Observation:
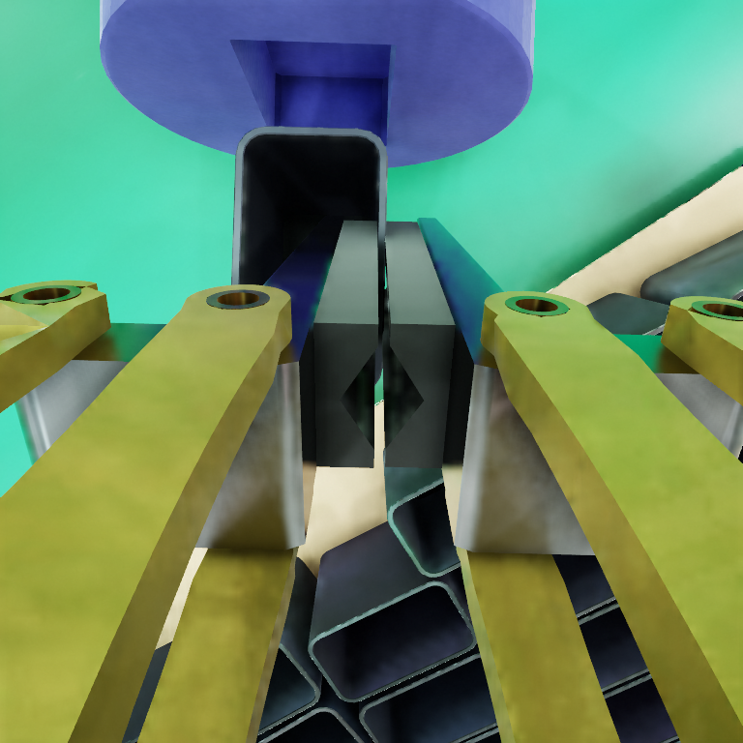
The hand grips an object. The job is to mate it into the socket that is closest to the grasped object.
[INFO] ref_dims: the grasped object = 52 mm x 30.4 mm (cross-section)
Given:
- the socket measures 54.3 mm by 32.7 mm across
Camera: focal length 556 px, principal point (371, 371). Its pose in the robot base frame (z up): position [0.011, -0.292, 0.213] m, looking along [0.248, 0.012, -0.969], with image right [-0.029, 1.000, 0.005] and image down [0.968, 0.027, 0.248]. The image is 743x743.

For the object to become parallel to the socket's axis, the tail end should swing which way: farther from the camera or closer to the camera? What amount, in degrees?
farther, 4°
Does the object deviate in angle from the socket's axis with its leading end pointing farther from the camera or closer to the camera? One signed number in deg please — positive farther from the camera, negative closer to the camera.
4
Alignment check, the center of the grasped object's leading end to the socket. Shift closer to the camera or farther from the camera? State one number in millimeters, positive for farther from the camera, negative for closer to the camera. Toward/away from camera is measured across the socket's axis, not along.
0
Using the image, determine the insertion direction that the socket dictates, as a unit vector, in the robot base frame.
[-0.98, 0.00, -0.22]
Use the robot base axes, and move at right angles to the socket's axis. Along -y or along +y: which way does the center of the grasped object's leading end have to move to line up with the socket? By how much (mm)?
0 mm
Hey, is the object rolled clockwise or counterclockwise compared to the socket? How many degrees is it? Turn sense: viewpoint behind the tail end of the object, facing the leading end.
0°
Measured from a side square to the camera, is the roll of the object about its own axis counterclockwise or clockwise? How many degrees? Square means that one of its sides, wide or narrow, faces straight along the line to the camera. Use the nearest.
counterclockwise, 5°
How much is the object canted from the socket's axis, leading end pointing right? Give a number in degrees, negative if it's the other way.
0
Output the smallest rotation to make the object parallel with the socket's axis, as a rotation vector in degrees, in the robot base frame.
[0, 4, 0]
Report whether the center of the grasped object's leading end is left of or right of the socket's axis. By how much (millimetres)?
0 mm
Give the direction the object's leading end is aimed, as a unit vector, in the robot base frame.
[-0.96, 0.00, -0.28]
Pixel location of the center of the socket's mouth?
(323, 104)
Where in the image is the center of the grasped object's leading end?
(323, 176)
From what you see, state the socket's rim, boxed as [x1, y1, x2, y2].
[229, 39, 396, 147]
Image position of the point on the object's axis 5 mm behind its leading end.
(322, 196)
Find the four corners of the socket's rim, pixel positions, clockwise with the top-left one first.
(229, 39), (396, 44), (386, 147), (274, 144)
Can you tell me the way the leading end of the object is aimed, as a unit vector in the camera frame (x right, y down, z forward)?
[0.02, -1.00, 0.03]
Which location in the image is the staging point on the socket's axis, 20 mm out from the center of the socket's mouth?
(321, 187)
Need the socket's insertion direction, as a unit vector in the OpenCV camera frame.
[0.03, -1.00, -0.03]
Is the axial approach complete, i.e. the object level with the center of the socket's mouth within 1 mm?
no
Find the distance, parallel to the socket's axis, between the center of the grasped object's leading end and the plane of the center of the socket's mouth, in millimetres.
17 mm
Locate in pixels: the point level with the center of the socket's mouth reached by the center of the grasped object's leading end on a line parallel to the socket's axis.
(324, 105)
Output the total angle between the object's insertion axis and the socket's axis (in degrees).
4°
